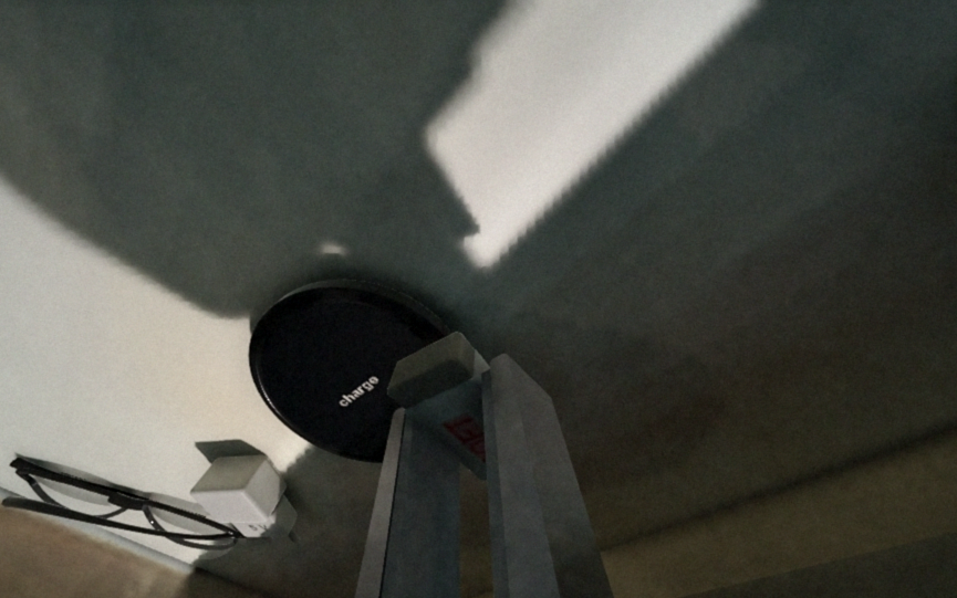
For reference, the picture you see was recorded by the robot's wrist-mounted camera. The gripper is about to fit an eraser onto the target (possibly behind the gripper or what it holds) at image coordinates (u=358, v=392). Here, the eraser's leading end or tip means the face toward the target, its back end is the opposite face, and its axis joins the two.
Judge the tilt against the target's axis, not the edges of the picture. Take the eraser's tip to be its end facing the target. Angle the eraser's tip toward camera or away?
away

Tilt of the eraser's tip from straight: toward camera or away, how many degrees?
Toward, 3°

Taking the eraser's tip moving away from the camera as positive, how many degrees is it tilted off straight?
-3°

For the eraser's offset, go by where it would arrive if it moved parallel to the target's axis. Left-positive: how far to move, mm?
34.4 mm

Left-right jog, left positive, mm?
34.4 mm

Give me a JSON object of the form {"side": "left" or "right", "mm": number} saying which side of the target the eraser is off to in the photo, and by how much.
{"side": "right", "mm": 34.4}

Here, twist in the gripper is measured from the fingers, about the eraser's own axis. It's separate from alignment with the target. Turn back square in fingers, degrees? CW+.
-3°

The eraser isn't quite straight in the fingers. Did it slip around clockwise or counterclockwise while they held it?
It slipped around clockwise, 3 degrees.

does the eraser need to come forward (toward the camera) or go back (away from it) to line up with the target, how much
back, 39.3 mm
